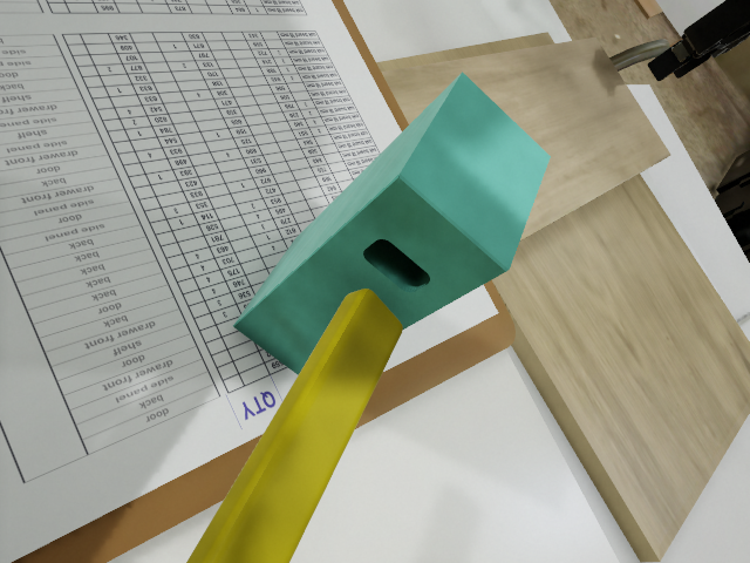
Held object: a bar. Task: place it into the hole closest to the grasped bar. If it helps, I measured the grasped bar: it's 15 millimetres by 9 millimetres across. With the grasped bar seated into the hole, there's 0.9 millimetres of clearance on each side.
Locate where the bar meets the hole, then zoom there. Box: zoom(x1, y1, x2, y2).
zoom(230, 170, 610, 550)
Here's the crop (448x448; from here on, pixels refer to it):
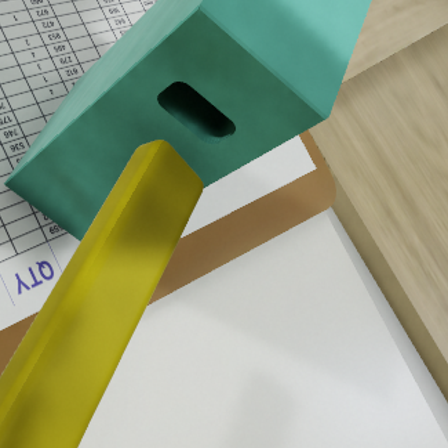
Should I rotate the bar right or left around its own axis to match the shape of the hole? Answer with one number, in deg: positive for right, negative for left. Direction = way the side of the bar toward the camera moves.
-13.0
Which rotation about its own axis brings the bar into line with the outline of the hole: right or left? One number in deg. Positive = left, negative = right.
+13.0
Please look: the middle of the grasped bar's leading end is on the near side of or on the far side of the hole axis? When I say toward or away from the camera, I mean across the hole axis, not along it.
Far side
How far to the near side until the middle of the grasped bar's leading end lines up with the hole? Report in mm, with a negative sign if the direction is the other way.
+2.1
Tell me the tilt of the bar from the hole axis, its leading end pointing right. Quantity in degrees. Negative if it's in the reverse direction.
+0.4
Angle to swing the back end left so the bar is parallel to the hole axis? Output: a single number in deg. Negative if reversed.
-0.4
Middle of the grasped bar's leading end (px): [173, 163]
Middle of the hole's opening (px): [196, 113]
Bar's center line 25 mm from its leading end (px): [119, 262]
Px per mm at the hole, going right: 4.8
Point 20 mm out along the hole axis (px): [158, 184]
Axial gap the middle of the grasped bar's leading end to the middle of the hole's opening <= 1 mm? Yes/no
No
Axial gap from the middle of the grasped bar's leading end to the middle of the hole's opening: 12.3 mm
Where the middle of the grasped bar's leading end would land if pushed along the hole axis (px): [195, 121]
